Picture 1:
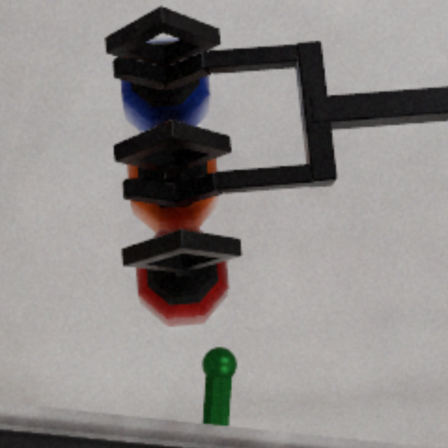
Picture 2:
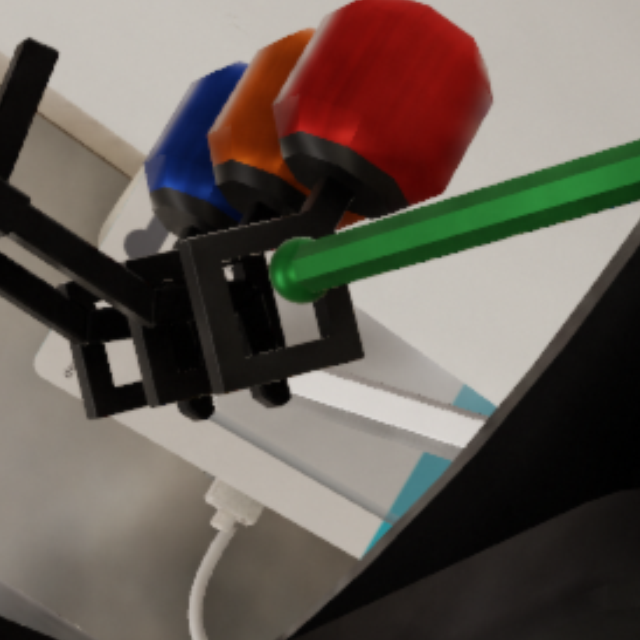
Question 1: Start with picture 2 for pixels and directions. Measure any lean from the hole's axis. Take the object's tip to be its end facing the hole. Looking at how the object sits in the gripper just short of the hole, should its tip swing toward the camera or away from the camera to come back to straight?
Its tip should swing 13° away from the camera.
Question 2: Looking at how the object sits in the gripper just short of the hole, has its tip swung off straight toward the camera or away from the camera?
Its tip has swung 13° toward the camera.
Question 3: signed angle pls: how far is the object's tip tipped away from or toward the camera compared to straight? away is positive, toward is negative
-13°
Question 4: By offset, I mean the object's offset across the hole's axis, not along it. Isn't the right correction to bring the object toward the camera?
No
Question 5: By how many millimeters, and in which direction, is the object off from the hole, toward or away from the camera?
5.0 mm toward the camera
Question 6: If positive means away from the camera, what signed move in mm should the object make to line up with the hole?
+5.0 mm
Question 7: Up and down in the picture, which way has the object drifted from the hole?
Up
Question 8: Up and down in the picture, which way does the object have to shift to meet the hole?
Down
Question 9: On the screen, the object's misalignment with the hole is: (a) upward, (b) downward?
(a) upward
